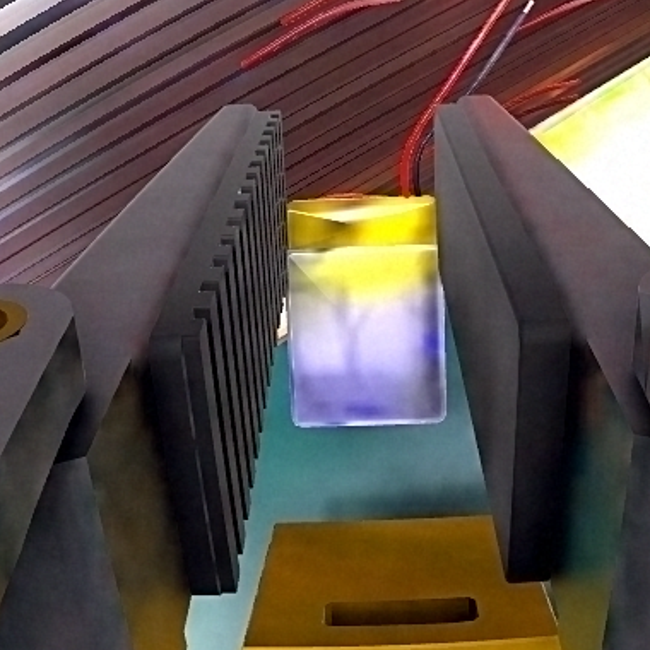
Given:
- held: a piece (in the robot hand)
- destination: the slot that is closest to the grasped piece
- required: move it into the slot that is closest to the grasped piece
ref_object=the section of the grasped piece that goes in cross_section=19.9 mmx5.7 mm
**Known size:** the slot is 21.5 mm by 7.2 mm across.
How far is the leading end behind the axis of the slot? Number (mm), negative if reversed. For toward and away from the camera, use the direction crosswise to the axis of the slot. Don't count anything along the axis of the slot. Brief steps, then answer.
Leading end at (369,420), slot at (400,612)
Gap along the axis ≈ 28.1 mm
Pushed straight in, it lands at (377,607)
Its miss has a component of 5.7 px away from the viewer
Scale that way ≈ 3.44 px/mm
Offset = 5.7 / 3.44 = 1.7 mm
=> 1.7
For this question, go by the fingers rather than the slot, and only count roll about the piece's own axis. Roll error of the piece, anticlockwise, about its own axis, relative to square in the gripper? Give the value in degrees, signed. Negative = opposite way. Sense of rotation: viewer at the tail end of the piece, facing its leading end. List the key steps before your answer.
Across its leading end, its midline runs from (294,422) to (445,418)
Square in the fingers, that would run from (293,423) to (445,417)
So it's rolled about 2° clockwise
=> -2
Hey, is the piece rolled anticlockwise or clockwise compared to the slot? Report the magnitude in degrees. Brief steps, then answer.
Across its leading end, its midline runs from (294,422) to (445,418)
Matched to the slot, that would run from (293,423) to (445,417)
So it's rolled about 1° clockwise
=> 1° clockwise
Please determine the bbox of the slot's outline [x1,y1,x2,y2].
[321, 596, 480, 627]
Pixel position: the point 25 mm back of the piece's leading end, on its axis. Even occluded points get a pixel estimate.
(362,230)
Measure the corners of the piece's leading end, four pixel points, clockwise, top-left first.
(296,416), (444,412), (446,424), (291,429)
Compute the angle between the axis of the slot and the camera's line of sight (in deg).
60
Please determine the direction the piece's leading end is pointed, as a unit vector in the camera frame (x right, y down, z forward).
[0.04, 0.99, 0.11]
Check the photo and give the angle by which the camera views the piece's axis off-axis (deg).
73
